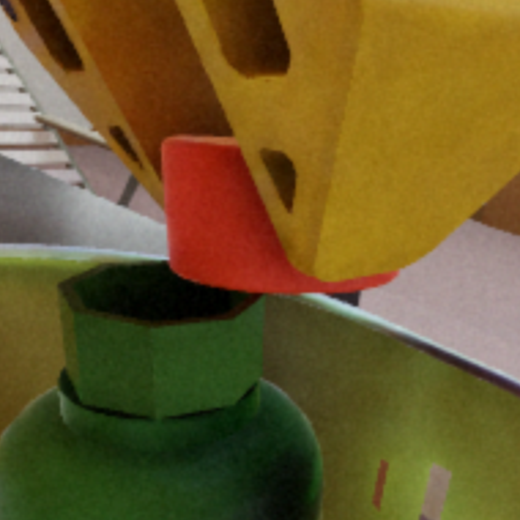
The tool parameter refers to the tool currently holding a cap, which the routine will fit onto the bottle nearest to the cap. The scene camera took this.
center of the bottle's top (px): [165, 289]
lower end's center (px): [289, 268]
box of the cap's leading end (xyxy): [169, 249, 398, 295]
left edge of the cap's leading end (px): [169, 266]
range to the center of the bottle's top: 8.9 cm
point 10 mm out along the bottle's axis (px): [162, 203]
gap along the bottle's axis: 3 mm
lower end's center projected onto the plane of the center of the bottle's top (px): [288, 288]
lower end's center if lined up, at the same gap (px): [164, 267]
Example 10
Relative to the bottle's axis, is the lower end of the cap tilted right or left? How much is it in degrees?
2 degrees right
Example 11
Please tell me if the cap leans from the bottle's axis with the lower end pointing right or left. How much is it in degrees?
2 degrees right
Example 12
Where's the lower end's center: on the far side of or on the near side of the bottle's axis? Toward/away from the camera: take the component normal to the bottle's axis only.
far side
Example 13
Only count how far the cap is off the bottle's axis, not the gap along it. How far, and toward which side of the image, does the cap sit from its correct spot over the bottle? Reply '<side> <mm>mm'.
right 14mm
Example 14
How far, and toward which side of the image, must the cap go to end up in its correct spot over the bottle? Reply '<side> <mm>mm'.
left 14mm
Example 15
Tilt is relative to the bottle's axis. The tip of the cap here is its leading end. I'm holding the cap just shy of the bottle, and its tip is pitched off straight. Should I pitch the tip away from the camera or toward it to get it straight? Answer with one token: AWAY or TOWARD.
AWAY
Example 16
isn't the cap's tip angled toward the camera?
yes
